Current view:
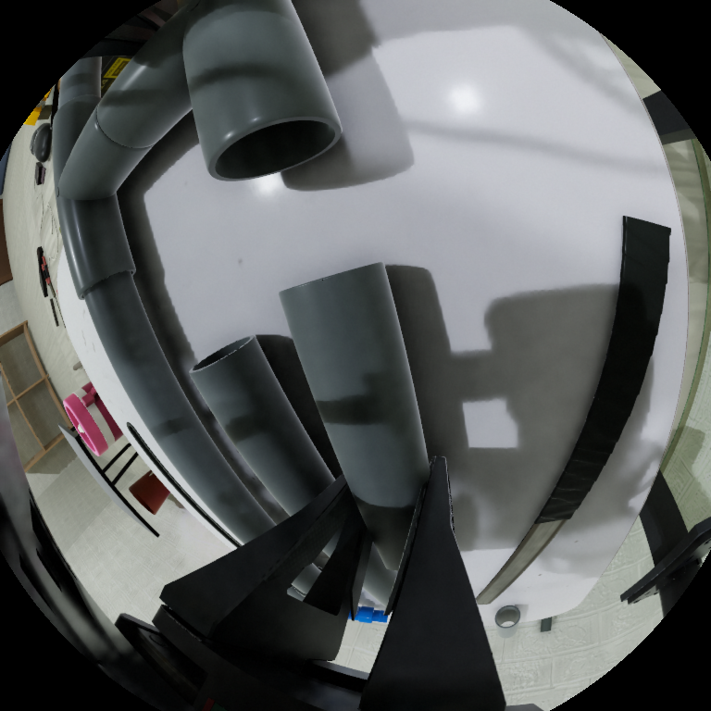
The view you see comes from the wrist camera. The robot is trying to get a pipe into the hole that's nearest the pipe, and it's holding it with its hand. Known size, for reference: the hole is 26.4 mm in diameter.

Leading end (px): (330,275)
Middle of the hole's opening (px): (275,151)
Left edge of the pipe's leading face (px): (278,292)
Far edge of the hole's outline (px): (281,168)
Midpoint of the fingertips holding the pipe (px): (400,470)
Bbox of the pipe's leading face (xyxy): [277, 261, 383, 292]
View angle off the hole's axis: 67°
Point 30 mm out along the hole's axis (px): (312,267)
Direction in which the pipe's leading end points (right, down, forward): [-0.27, -0.92, -0.30]
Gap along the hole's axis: 33.2 mm
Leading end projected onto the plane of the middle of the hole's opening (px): (290,150)
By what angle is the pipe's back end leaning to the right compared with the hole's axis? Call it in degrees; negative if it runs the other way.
-1
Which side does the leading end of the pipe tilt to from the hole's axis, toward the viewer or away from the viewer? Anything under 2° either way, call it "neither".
Away
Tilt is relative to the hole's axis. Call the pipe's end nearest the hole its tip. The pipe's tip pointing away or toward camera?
away
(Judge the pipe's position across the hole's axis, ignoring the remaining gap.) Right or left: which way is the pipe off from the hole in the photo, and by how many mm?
Right, 3.3 mm
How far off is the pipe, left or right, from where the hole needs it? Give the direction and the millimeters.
3.3 mm right
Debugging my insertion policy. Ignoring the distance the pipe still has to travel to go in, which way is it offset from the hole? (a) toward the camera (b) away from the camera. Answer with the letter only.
b
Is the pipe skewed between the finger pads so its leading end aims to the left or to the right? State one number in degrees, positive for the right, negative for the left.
0
